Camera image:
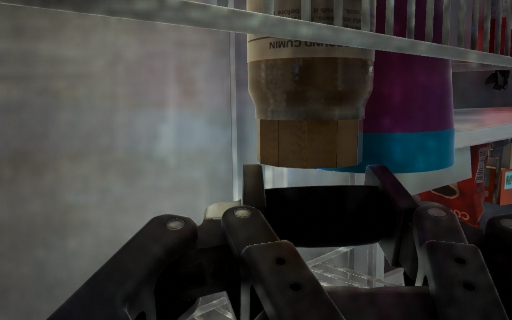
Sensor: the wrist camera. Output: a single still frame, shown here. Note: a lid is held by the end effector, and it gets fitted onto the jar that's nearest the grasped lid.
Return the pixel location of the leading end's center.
(317, 188)
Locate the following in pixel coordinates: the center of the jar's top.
(309, 161)
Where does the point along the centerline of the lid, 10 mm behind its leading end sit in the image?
(318, 216)
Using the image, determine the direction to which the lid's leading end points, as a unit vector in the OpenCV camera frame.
[-0.03, -0.99, 0.11]
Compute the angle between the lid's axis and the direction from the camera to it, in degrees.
88
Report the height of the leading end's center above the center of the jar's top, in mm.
10
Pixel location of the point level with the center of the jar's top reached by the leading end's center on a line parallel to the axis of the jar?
(317, 161)
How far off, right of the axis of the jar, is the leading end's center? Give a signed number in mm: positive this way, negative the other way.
3
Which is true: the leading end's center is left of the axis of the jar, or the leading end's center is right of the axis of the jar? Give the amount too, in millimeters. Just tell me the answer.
3 mm right
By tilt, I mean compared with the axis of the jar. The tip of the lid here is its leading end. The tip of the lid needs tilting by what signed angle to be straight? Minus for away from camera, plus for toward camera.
+15°
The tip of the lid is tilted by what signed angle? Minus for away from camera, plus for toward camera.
-15°
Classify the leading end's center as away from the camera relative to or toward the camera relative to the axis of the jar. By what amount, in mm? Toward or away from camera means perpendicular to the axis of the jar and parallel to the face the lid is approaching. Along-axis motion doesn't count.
Unclear from this view: probably between 9 mm toward and 2 mm away. I'd look again from closer, or from another side.
